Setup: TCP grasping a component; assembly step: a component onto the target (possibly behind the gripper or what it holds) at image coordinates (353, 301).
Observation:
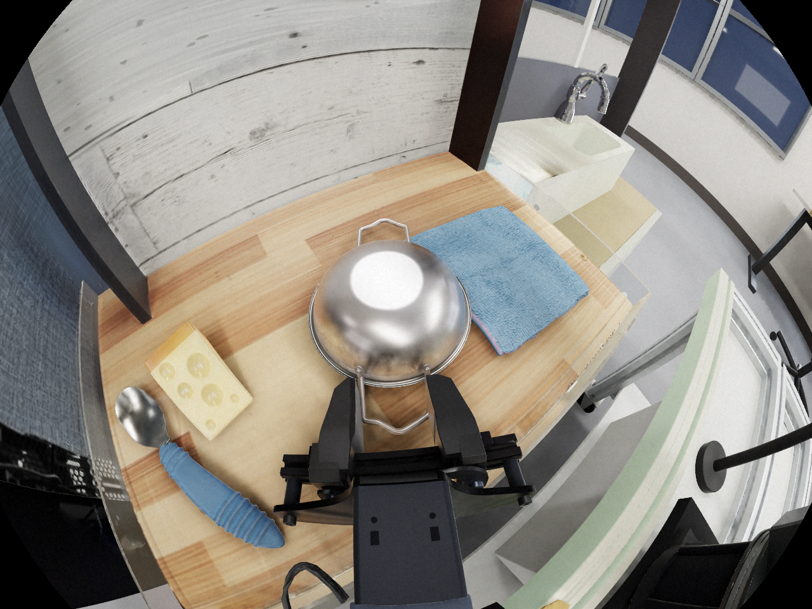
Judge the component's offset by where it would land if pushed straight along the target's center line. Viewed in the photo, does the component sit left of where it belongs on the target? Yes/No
No
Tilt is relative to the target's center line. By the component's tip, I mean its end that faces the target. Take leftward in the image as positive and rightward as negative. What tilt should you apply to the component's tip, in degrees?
5°
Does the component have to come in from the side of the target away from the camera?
No
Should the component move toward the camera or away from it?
away
